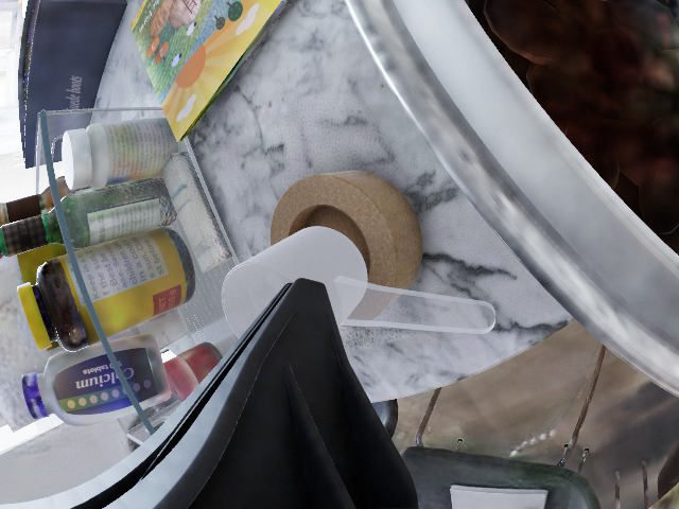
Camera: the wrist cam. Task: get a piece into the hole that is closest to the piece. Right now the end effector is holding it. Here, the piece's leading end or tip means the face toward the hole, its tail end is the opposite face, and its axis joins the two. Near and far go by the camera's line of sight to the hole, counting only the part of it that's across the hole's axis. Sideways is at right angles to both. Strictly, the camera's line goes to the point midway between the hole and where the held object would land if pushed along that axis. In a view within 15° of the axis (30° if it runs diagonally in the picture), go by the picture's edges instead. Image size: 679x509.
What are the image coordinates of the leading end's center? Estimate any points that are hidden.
[326, 269]
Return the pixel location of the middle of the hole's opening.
[325, 254]
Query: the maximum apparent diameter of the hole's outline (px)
101 px
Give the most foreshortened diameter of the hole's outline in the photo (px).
78 px
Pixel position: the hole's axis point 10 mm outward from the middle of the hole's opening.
[312, 260]
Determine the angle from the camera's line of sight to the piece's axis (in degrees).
37°
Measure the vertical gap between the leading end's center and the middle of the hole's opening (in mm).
5 mm
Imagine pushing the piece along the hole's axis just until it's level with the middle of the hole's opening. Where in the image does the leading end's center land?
[332, 265]
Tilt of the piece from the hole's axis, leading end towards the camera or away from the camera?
away
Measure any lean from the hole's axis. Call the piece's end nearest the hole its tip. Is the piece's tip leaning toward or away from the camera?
It's leaning away from the camera.
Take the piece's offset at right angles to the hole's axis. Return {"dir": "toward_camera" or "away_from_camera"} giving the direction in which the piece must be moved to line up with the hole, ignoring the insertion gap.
{"dir": "away_from_camera"}
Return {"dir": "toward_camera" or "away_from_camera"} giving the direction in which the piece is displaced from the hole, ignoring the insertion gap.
{"dir": "toward_camera"}
